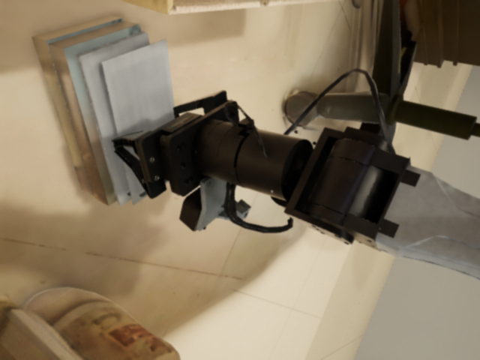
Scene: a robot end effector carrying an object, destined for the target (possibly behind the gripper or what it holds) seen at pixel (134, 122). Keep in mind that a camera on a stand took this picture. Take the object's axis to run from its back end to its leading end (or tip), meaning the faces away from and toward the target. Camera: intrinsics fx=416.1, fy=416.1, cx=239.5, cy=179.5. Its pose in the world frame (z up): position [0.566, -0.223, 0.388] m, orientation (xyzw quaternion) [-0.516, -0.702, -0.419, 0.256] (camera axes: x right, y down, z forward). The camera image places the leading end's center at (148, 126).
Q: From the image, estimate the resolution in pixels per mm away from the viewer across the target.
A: 0.7
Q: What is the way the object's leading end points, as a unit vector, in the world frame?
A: [-0.04, -0.01, -1.00]
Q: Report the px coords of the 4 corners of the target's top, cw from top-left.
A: (80, 56), (148, 32), (172, 168), (121, 203)
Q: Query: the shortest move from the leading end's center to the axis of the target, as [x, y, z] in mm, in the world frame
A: [0.2, -17.7, 0.0]
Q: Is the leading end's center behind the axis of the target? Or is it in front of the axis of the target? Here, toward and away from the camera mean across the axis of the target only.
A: behind
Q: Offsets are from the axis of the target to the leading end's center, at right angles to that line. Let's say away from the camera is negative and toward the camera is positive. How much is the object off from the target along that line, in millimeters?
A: -17.7 mm
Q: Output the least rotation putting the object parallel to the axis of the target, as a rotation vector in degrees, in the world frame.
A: [1, -2, 0]
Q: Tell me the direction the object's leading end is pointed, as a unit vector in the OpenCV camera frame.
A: [-0.79, -0.36, 0.50]
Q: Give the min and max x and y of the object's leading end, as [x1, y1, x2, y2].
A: [101, 38, 181, 205]
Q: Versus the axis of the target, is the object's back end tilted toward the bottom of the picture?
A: yes
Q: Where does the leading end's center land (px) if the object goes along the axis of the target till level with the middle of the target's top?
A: (145, 125)
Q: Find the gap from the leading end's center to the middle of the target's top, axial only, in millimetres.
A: 4.8 mm
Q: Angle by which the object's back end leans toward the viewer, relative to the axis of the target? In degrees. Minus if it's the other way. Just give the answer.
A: -0.8
